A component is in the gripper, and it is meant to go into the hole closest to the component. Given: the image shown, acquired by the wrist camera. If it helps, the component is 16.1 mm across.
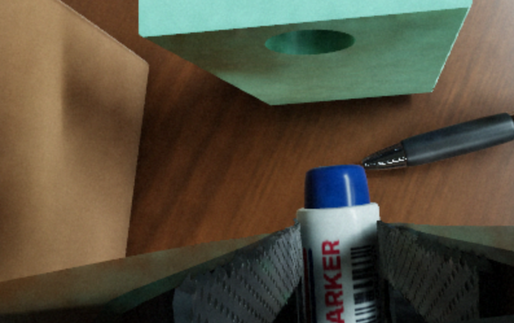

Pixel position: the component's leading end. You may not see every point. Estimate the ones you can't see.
(334, 165)

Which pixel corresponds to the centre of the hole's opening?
(310, 43)

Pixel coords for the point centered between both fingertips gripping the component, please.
(342, 261)

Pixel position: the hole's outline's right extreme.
(355, 41)

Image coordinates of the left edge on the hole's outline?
(265, 45)

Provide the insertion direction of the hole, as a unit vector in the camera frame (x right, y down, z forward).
[-0.07, -0.99, 0.14]

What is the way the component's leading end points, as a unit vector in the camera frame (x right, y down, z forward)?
[-0.08, -0.99, 0.15]

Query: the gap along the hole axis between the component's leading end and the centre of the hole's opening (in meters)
0.0258 m

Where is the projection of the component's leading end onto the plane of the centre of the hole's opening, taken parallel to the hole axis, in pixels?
(326, 39)

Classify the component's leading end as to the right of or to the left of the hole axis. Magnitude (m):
Right, 0.0033 m

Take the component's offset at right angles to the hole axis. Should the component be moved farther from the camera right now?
Yes

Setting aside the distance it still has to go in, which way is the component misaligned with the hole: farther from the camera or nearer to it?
Nearer

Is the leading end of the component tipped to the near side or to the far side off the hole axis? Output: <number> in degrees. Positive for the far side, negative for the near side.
+1
